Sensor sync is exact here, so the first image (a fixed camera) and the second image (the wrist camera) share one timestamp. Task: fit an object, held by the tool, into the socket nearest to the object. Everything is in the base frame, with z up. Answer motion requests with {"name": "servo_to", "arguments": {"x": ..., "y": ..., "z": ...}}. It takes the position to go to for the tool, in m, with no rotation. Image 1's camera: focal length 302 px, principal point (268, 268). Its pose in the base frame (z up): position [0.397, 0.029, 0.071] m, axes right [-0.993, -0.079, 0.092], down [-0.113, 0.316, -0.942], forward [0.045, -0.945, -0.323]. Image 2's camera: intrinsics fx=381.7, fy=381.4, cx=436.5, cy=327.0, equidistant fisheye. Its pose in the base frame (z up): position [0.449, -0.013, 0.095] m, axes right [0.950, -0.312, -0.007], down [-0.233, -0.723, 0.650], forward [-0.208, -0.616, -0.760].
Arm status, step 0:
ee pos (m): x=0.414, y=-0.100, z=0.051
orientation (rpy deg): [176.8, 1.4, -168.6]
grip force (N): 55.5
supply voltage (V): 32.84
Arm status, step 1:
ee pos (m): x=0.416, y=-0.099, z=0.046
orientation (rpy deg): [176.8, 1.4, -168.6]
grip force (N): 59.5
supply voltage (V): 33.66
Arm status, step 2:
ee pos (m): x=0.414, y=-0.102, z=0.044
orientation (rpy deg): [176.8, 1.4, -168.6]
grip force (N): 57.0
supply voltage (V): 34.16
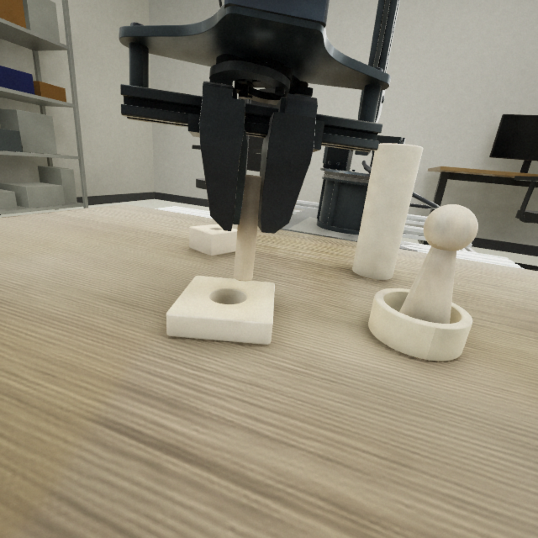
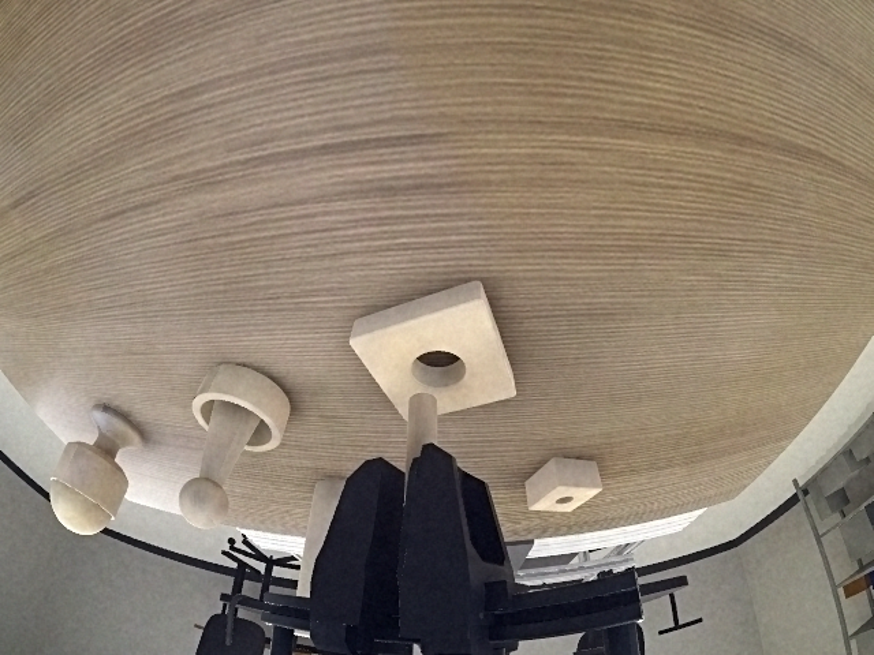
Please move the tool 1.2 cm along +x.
{"name": "servo_to", "arguments": {"x": 0.426, "y": -0.102, "z": 0.044}}

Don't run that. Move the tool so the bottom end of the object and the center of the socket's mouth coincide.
{"name": "servo_to", "arguments": {"x": 0.420, "y": -0.099, "z": 0.036}}

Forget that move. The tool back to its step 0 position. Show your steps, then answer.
Now at x=0.414, y=-0.102, z=0.044
Move by x=0.000, y=0.002, z=0.007
x: 0.414 + 0.000 = 0.414
y: -0.102 + 0.002 = -0.100
z: 0.044 + 0.007 = 0.051
Answer: {"name": "servo_to", "arguments": {"x": 0.414, "y": -0.100, "z": 0.051}}
